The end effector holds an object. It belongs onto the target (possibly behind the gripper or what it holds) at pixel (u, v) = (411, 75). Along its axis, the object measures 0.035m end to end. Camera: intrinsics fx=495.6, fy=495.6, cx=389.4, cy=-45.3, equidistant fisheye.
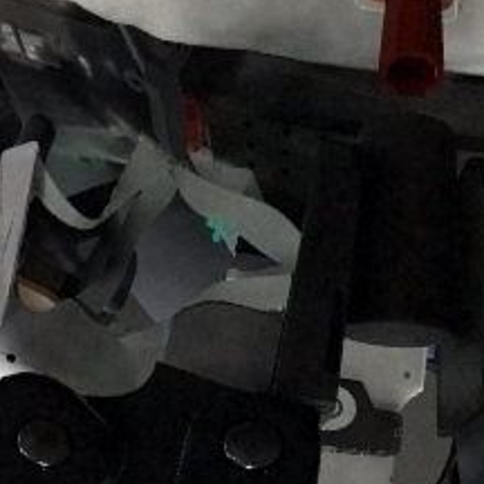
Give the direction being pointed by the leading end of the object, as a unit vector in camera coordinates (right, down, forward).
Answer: [0.07, -0.54, 0.84]
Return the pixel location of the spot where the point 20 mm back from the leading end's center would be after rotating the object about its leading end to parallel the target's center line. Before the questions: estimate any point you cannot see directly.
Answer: (403, 244)
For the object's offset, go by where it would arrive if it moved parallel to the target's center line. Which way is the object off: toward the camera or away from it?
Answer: Away from the camera, 4 mm.
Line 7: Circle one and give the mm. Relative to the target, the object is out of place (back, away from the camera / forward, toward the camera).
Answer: Back, away from the camera, 4 mm
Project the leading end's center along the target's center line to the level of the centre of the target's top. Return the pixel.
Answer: (410, 91)
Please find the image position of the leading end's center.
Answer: (408, 141)
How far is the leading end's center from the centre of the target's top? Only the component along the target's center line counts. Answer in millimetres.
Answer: 12 mm
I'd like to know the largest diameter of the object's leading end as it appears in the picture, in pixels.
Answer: 97
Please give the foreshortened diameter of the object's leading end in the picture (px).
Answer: 56
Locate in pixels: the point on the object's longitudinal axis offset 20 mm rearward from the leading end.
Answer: (401, 245)
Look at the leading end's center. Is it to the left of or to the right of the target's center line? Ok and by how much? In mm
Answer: 0 mm
